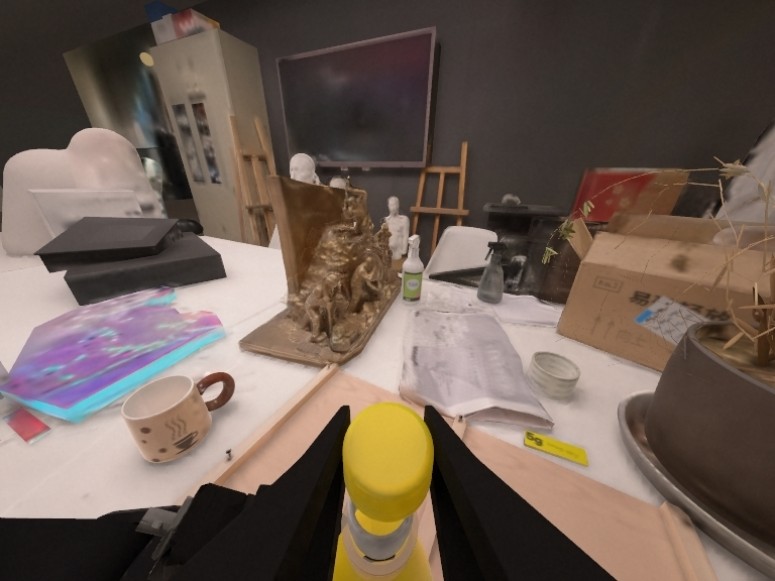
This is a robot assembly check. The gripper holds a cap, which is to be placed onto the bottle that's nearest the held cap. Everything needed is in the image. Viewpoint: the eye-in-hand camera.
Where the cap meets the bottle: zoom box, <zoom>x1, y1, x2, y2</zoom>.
<zoom>310, 371, 520, 581</zoom>
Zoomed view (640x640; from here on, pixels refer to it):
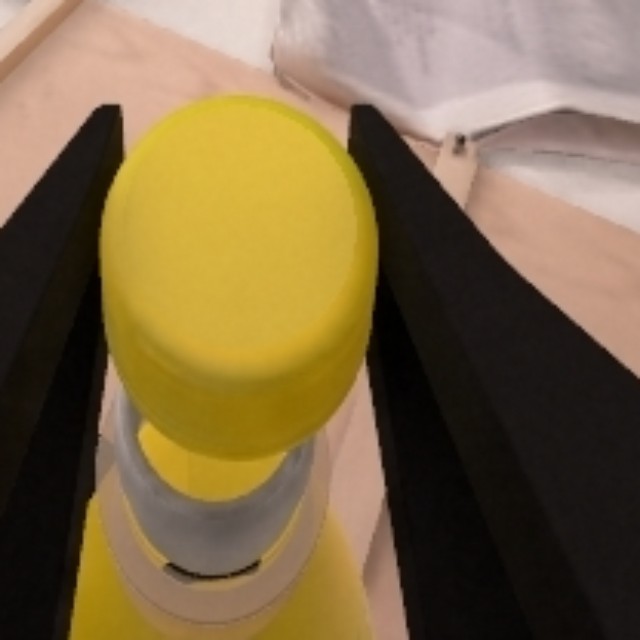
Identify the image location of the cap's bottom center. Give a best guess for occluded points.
(237, 292)
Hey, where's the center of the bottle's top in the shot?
(214, 391)
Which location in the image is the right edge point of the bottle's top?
(312, 393)
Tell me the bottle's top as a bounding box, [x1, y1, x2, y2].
[118, 289, 311, 520]
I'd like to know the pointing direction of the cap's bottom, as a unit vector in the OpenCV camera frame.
[-0.01, 0.85, 0.53]
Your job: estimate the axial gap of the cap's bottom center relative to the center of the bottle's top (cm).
2.14 cm
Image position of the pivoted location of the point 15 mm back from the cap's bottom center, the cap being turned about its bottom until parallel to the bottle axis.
(240, 209)
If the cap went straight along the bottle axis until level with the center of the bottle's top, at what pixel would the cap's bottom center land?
(234, 391)
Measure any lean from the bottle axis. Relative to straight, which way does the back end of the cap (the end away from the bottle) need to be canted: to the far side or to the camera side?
Far side
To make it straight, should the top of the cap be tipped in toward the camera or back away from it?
It should be tipped 7 degrees back away from the camera.
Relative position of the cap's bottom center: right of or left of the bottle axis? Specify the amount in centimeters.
right, 0.25 cm
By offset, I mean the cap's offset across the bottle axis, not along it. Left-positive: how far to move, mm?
2.5 mm
